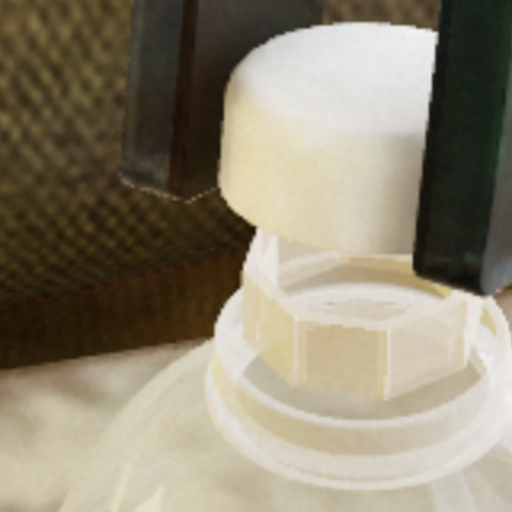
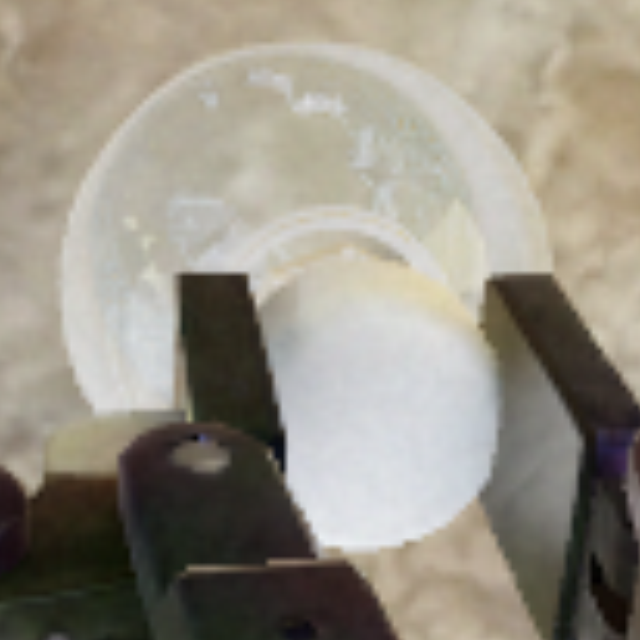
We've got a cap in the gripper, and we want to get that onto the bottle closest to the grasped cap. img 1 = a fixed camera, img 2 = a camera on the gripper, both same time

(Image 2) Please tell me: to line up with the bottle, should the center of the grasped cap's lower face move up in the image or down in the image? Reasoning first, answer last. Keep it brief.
Leading end at x=357, y=387, bottle at x=344, y=355
Gap along the axis ≈ 5.8 mm
Pushed straight on, it lands at x=351, y=377
Its miss has a component of 22.1 px down in the image
Scale that way ≈ 9.64 px/mm
Offset = 22.1 / 9.64 = 2.3 mm
So: up

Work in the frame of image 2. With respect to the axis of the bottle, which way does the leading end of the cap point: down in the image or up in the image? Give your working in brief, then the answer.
Leading end at x=357, y=387
10 mm back along its center line: x=373, y=426
If it were straight, that would be at x=367, y=407
The difference has a component of 19.2 px down in the image
At about 10.46 px/mm, that's 19.2 / 10.46 = 1.8 mm
Its rear end leans asin(1.8 / 10) = 10° that way, so its leading end points up in the image
So: up

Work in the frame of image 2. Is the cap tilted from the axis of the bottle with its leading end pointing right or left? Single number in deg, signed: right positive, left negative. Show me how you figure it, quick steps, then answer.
Leading end at x=357, y=387
10 mm back along its center line: x=373, y=426
If it were straight, that would be at x=367, y=407
The difference has a component of 6.6 px right
At about 10.59 px/mm, that's 6.6 / 10.59 = 0.6 mm
Its rear end leans asin(0.6 / 10) = 3° that way, so its leading end points left
So: -3
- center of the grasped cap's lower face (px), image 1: x=370, y=189
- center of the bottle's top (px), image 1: x=363, y=257
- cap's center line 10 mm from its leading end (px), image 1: x=377, y=87
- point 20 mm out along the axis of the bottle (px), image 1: x=366, y=73
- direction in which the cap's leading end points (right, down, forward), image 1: [-0.05, 0.90, 0.43]
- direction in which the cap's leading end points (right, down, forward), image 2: [-0.02, -0.26, 0.97]
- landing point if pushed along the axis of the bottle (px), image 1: x=369, y=241
